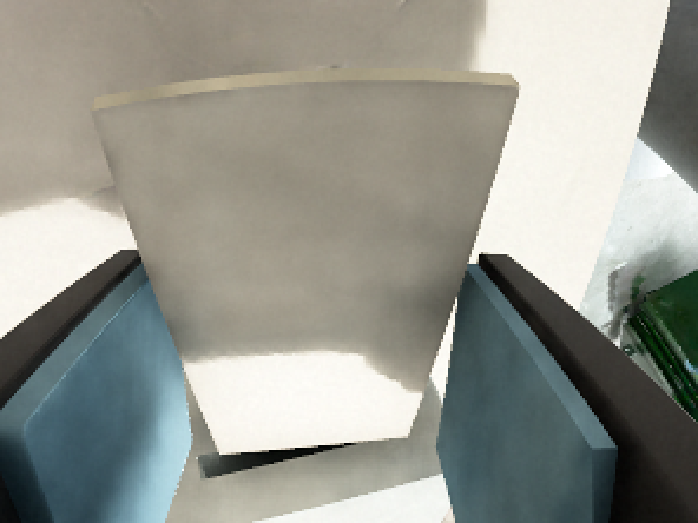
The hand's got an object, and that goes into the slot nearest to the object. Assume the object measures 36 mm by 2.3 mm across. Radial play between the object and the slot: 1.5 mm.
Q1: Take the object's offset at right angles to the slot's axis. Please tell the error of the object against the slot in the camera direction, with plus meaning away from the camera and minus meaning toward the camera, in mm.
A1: -1.4 mm
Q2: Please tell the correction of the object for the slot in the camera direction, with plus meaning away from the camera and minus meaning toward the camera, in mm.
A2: +1.4 mm
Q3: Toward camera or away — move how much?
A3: 1.4 mm away from the camera.
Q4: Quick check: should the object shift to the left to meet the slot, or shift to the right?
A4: It should shift to the left.
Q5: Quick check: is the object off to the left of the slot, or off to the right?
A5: It's off to the right.
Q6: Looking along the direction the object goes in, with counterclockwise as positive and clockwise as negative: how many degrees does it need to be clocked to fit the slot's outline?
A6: 9°
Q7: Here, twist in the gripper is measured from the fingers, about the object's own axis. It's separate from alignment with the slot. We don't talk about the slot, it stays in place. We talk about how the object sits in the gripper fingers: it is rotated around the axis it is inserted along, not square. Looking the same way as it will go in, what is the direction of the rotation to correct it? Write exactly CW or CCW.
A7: CW
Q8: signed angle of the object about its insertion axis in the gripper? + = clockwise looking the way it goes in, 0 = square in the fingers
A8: -7°
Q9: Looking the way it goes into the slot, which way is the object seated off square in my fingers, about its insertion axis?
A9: Counterclockwise
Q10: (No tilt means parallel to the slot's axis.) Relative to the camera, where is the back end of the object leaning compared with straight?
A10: Toward the camera
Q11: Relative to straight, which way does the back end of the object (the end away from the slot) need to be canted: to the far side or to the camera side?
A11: Far side
